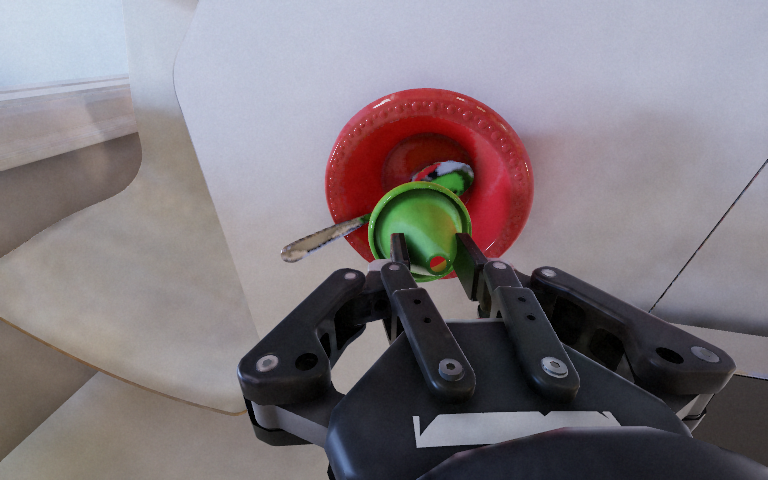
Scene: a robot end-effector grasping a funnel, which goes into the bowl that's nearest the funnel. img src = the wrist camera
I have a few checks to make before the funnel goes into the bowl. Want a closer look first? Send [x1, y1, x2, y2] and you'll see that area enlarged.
[270, 60, 590, 380]
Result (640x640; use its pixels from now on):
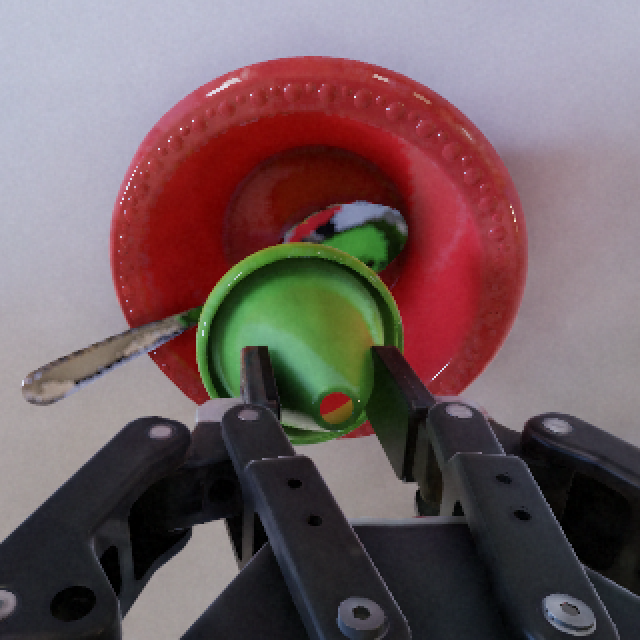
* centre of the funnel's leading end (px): [297, 343]
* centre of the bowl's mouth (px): [301, 292]
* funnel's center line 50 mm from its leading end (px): [323, 386]
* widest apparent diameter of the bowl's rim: 374 px
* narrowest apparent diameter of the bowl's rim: 337 px
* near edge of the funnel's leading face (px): [313, 242]
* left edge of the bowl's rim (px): [124, 254]
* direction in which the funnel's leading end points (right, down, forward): [-0.03, -0.26, 0.97]
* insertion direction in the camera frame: [0.21, -0.55, 0.80]
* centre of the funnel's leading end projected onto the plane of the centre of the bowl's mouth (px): [302, 318]
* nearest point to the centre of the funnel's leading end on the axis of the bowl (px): [295, 316]
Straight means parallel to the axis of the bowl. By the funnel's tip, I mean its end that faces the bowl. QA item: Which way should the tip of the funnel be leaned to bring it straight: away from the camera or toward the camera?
The tip should be leaned 21.6° toward the camera.
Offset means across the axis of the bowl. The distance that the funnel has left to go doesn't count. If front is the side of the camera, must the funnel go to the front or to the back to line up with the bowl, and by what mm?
To the front, 10 mm.
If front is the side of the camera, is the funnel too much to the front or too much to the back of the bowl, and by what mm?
Too much to the back, 10 mm.
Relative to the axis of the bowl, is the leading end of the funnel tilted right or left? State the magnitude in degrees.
left, 10.5 deg
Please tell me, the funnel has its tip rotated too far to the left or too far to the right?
Too far to the left.
